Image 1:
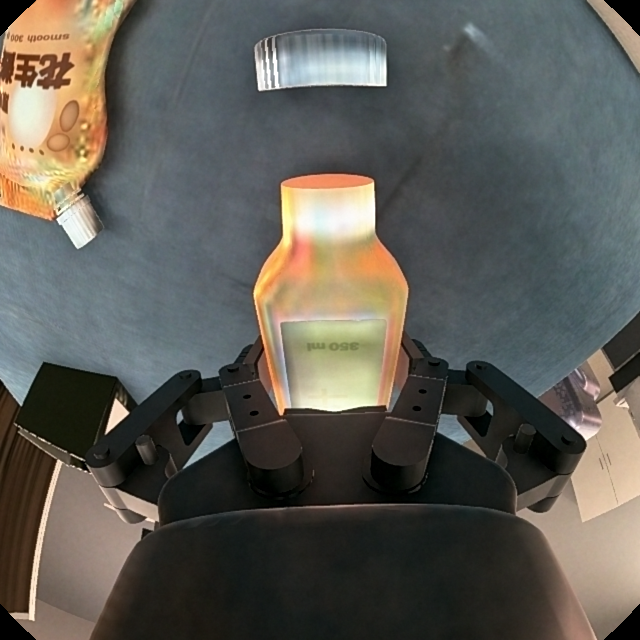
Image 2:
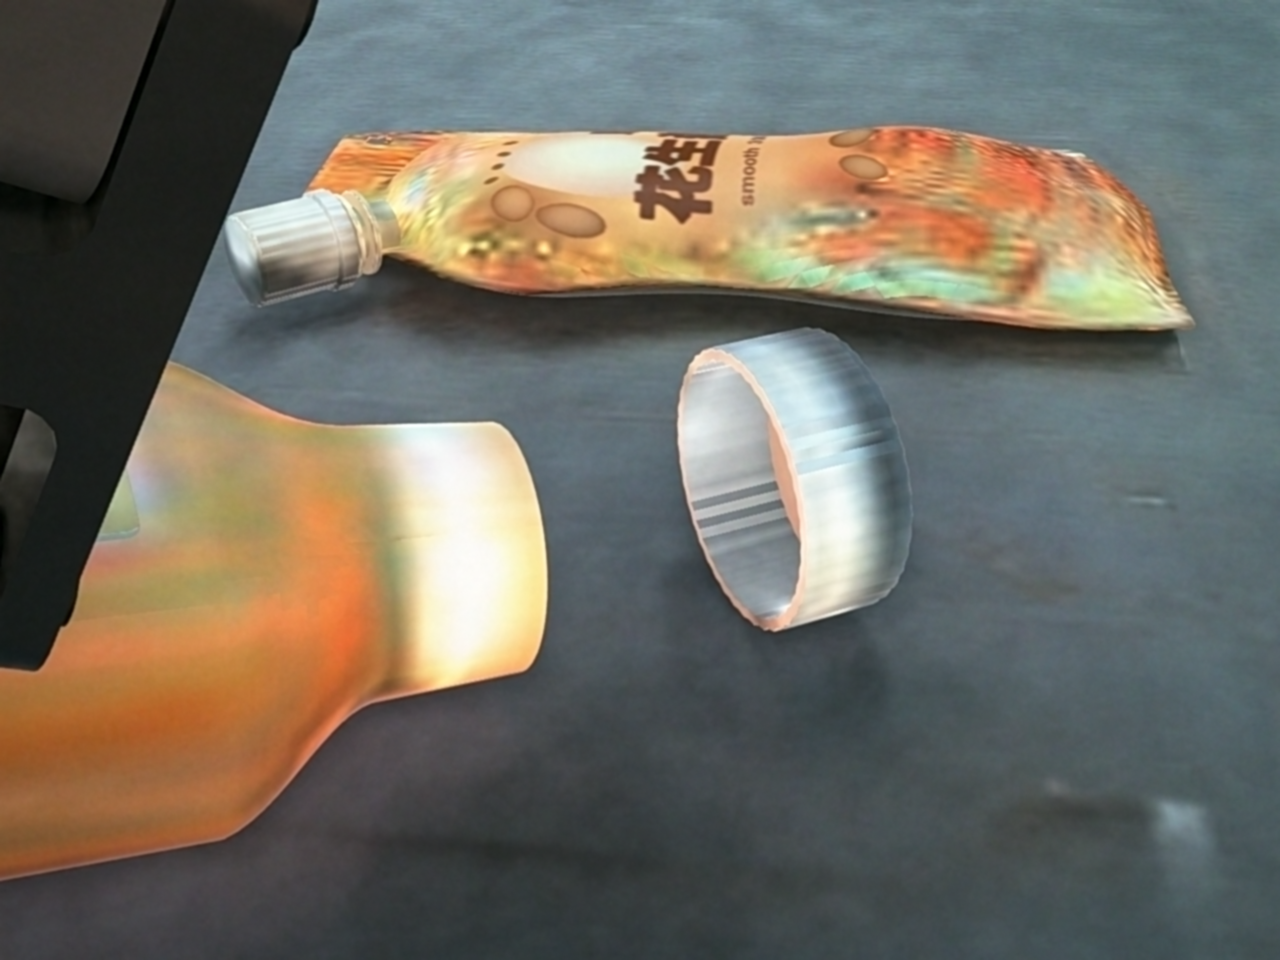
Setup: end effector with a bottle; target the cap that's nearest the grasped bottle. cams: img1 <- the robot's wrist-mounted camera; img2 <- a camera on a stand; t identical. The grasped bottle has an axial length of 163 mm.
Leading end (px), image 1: [327, 180]
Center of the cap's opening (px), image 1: [322, 85]
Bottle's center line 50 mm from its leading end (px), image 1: [331, 297]
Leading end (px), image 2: [501, 547]
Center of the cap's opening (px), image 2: [737, 490]
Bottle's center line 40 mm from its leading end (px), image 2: [187, 583]
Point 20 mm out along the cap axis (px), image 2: [604, 523]
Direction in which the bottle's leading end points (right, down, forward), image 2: [0.91, -0.09, 0.41]
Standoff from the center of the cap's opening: 35 mm
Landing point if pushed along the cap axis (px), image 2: [738, 488]
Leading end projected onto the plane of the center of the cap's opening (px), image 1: [323, 85]

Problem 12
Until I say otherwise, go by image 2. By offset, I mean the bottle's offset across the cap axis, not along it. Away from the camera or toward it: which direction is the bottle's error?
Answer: Toward the camera.

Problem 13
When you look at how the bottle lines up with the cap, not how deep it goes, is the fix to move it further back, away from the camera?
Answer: Yes

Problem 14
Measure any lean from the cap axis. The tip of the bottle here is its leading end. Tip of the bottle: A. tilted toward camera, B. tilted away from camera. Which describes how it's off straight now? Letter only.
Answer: B

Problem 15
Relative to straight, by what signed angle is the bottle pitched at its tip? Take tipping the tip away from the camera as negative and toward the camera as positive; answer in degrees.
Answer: -5°

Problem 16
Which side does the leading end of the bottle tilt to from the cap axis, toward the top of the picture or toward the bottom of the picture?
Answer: Down

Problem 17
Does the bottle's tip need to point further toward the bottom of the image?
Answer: No

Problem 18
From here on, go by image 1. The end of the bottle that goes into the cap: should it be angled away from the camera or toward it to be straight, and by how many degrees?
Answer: Toward the camera, 9°
